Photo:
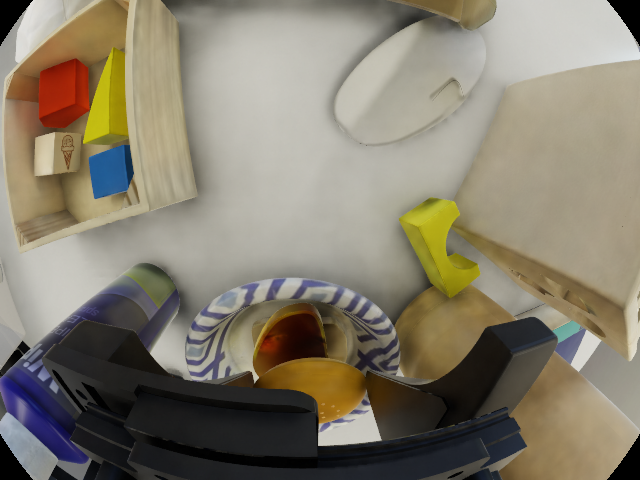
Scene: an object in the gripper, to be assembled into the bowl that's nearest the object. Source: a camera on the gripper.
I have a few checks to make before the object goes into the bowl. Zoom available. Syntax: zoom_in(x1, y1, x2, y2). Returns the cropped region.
zoom_in(90, 110, 460, 480)
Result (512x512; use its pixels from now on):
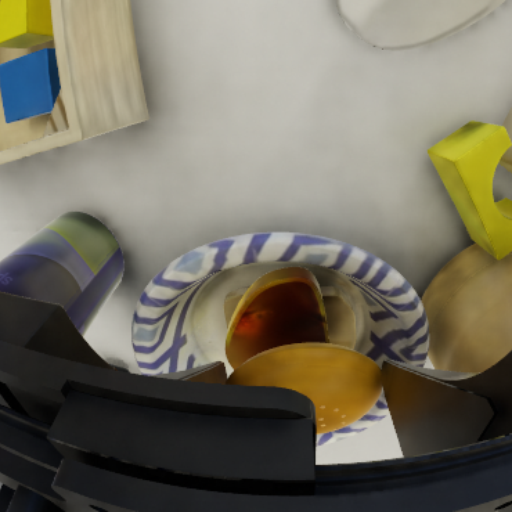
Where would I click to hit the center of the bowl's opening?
(280, 374)
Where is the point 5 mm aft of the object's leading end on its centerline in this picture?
(303, 392)
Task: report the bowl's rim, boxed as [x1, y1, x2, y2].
[148, 260, 410, 442]
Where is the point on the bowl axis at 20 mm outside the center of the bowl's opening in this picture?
(281, 405)
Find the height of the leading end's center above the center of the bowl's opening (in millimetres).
7.8
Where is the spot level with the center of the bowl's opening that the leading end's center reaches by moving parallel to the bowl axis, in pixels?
(301, 372)
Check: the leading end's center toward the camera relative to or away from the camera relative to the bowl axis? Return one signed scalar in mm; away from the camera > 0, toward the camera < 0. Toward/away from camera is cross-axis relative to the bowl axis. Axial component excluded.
-0.9
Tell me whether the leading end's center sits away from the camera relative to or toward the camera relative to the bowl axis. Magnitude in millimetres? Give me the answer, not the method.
0.9 mm toward
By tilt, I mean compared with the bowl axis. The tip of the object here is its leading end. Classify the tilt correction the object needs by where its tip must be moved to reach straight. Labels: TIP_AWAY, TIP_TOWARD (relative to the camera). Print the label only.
TIP_AWAY
